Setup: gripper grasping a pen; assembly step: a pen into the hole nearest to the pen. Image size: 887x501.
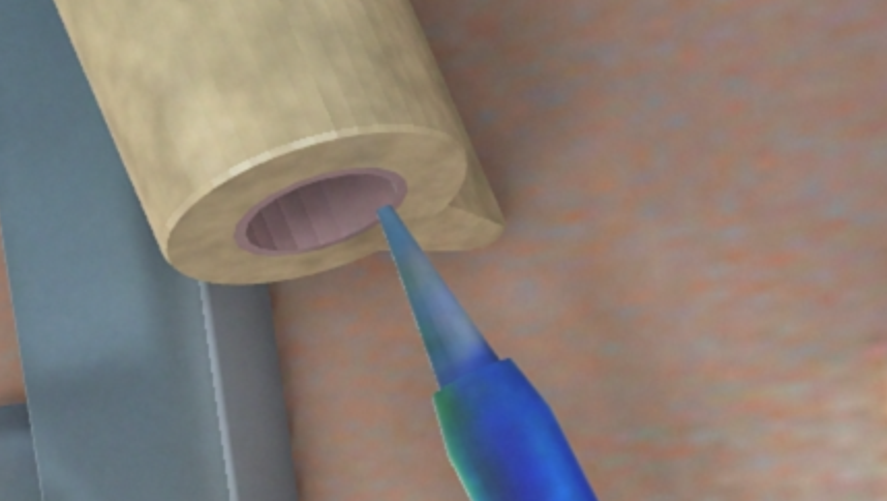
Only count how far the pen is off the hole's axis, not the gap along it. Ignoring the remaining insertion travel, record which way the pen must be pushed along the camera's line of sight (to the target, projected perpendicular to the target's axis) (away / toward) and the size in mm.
Away, 2 mm
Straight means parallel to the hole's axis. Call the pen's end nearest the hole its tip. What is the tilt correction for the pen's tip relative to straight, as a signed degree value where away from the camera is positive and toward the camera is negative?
+7°
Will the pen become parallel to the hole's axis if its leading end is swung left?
no
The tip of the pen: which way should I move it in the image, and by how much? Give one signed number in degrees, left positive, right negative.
-4°
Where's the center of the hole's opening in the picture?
(322, 213)
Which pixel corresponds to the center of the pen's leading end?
(383, 208)
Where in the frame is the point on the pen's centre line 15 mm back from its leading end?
(455, 346)
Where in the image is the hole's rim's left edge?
(247, 240)
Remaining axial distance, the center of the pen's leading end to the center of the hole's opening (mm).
3 mm
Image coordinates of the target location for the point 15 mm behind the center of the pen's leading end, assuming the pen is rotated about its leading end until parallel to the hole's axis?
(443, 346)
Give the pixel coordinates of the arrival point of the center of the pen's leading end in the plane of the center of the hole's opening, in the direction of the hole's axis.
(373, 185)
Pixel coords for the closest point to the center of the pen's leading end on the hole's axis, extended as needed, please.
(332, 236)
